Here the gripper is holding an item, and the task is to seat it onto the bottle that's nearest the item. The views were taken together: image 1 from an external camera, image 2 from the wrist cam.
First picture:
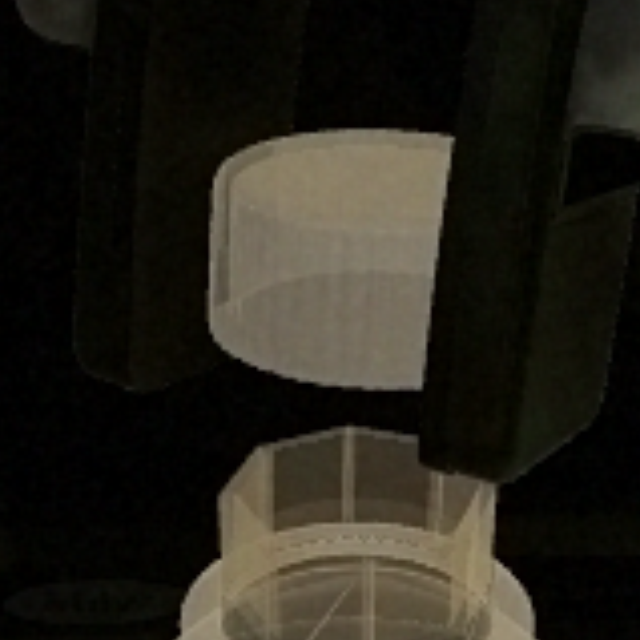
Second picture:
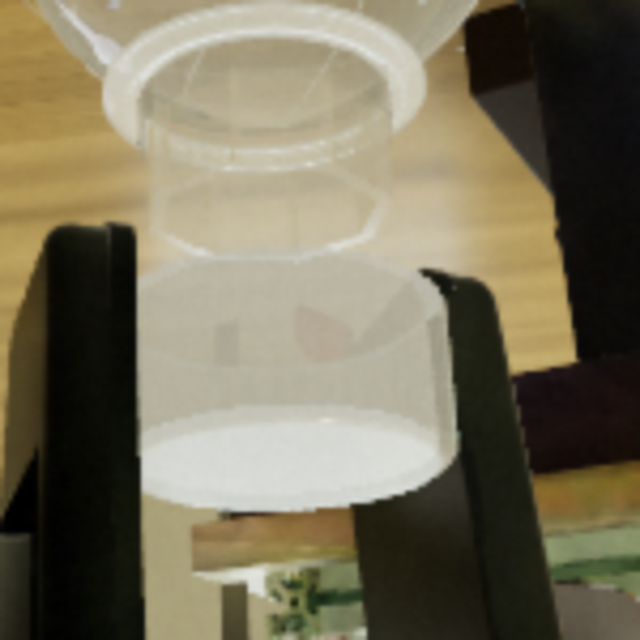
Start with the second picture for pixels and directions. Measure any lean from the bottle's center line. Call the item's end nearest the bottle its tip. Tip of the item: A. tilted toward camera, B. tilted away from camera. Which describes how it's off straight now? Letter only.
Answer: B
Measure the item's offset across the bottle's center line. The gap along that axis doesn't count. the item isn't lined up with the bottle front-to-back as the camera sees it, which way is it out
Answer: forward, toward the camera
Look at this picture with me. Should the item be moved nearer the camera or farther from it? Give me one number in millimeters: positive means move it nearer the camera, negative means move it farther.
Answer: -6.7 mm
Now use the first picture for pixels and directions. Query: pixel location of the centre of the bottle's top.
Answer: (357, 489)
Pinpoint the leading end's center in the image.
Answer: (378, 321)
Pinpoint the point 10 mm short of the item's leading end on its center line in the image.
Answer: (385, 210)
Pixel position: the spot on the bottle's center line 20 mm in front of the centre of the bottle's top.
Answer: (365, 270)
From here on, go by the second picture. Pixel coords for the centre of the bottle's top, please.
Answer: (266, 216)
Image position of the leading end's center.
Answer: (274, 317)
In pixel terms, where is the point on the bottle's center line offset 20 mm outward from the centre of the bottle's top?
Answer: (275, 420)
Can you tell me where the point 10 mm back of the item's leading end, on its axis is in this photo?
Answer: (279, 429)
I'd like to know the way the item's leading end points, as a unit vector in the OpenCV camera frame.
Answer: [-0.01, -0.89, 0.45]
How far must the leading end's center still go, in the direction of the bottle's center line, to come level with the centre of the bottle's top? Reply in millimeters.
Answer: 12.8 mm
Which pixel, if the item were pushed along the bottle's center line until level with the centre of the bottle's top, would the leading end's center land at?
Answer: (268, 185)
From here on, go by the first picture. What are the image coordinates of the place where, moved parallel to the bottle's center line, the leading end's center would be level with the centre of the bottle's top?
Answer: (373, 453)
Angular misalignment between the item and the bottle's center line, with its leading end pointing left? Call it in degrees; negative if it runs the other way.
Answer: 0.5
